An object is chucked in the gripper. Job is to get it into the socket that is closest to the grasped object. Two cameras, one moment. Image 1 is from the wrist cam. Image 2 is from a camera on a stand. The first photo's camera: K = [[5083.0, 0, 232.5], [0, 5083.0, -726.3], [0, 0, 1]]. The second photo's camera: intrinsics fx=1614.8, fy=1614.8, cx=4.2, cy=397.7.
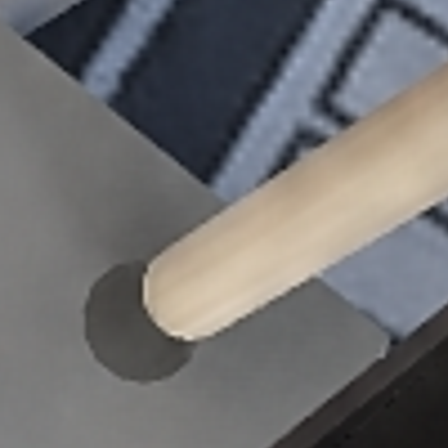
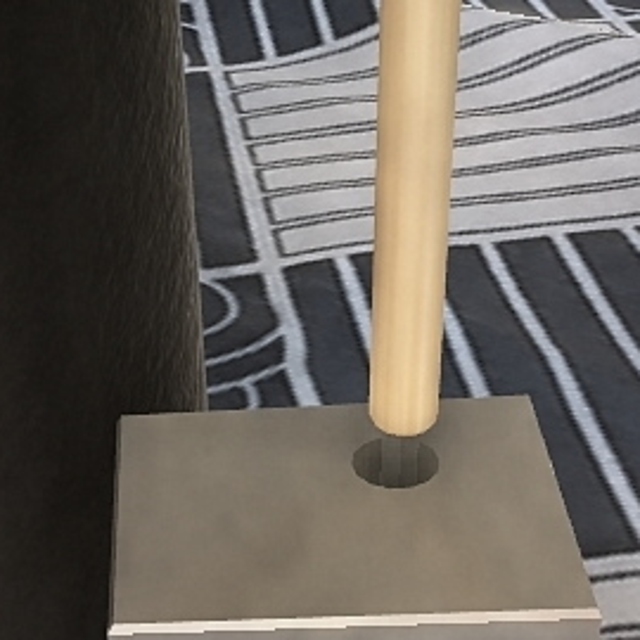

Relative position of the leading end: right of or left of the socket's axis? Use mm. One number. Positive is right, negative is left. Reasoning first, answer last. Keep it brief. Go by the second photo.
Leading end at [403, 419], socket at [395, 462]
Gap along the axis ≈ 2.4 mm
Pushed straight in, it lands at [402, 446]
Its miss has a component of 7.1 px right
Scale that way ≈ 13.87 px/mm
Offset = 7.1 / 13.87 = 0.5 mm
Answer: 0.5
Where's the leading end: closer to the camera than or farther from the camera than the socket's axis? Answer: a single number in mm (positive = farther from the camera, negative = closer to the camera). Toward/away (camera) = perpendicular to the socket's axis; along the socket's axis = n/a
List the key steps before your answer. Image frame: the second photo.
The second photo: leading end at [403, 419], socket at [395, 462]
The first photo: leading end at [186, 293], socket at [142, 321]
Let g be the gap along the axis, d the offset away from the second photo's camera, and s the offset to the right in the second photo
s ≈ 0.5 mm
In the second photo it looks 3.1 mm out along the axis: 0.8 g + 0.6 d = 3.1
In the first photo it looks 2.6 mm out along the axis: 0.29 g + 0.95 d + 0.14 s = 2.6
Solving: g = 2.4 mm, d = 1.9 mm
Answer: 1.9
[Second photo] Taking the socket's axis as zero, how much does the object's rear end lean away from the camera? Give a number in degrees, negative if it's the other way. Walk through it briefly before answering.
Leading end at [403, 419]
30 mm back along its center line: [419, 39]
If it were straight, that would be at [410, 34]
The difference has a component of 5.2 px closer to the camera
At about 6.13 px/mm, that's 5.2 / 6.13 = 0.8 mm
Its rear end leans asin(0.8 / 30) = 2° that way, so its leading end points farther from the camera
Answer: -2
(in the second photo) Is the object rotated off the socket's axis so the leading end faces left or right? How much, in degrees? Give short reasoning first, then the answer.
Leading end at [403, 419]
30 mm back along its center line: [419, 39]
If it were straight, that would be at [410, 34]
The difference has a component of 9.1 px right
At about 16.3 px/mm, that's 9.1 / 16.3 = 0.6 mm
Its rear end leans asin(0.6 / 30) = 1° that way, so its leading end points left
Answer: 1° left
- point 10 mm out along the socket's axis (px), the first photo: [188, 286]
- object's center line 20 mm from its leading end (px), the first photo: [283, 232]
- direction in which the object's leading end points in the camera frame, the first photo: [-0.24, 0.33, 0.91]
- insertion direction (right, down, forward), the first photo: [-0.25, 0.36, 0.90]
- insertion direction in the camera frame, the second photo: [0.12, 0.82, 0.55]
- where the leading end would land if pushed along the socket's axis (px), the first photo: [175, 301]
